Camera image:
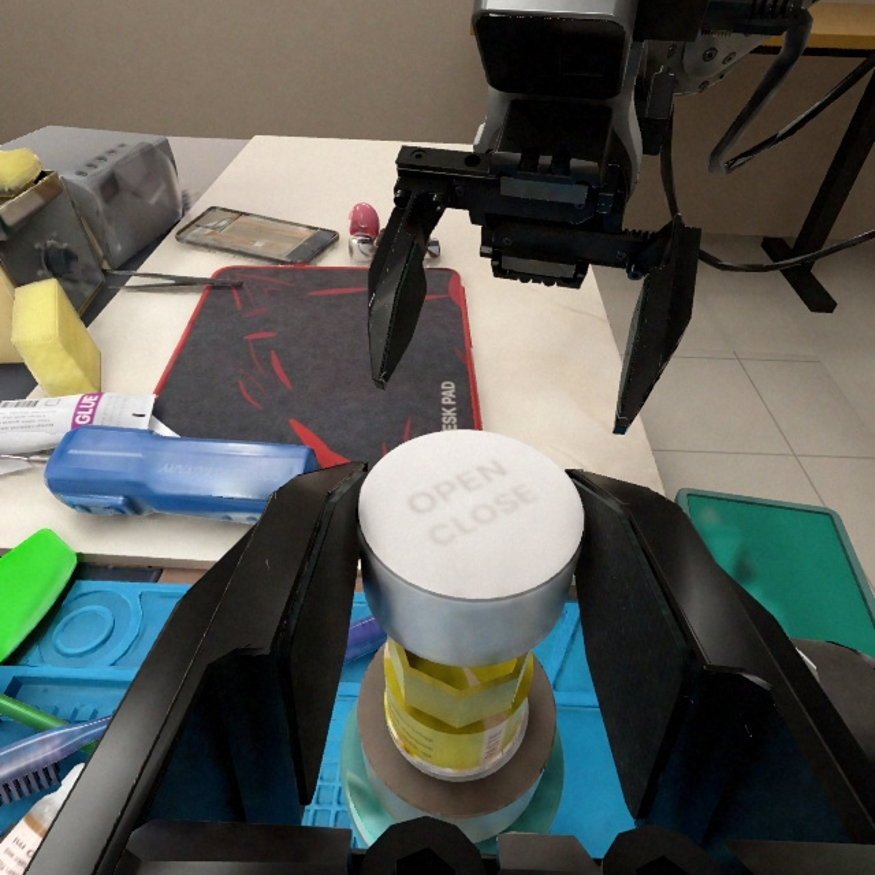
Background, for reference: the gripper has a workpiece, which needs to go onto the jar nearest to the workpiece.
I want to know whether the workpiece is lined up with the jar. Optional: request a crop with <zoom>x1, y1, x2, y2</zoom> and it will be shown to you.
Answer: <zoom>300, 410, 660, 770</zoom>
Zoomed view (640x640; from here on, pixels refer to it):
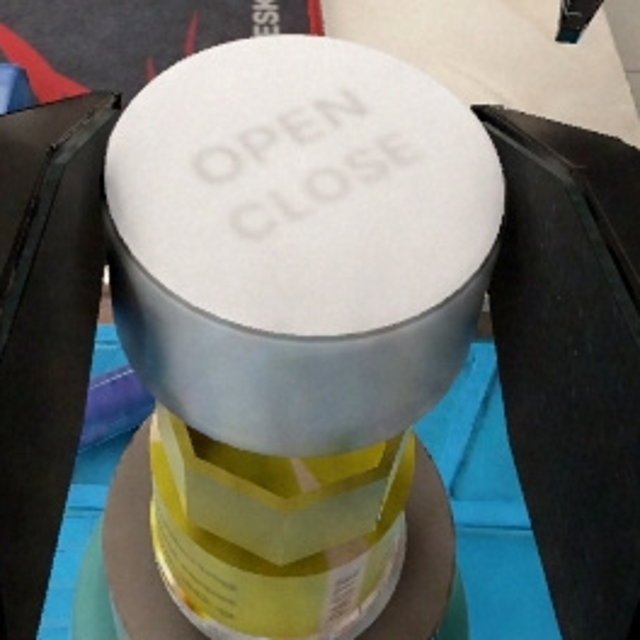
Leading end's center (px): (292, 285)
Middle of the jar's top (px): (287, 377)
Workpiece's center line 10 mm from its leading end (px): (299, 217)
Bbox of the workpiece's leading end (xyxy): [111, 152, 475, 457]
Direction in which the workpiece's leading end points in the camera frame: [-0.02, 0.75, 0.66]
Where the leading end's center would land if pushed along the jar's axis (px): (281, 407)
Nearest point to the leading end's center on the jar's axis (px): (299, 253)
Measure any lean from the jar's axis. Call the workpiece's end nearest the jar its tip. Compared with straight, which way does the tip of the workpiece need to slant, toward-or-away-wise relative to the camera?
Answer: Away from the camera
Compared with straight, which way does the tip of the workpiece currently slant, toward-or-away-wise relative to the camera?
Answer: Toward the camera
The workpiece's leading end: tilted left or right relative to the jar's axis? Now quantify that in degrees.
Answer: 0 degrees
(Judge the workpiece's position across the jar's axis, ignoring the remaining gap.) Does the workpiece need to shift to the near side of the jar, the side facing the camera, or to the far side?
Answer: far
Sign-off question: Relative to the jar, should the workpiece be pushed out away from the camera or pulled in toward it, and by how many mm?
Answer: Out away from the camera, 4 mm
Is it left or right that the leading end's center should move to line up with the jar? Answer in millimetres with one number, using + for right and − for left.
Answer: 0
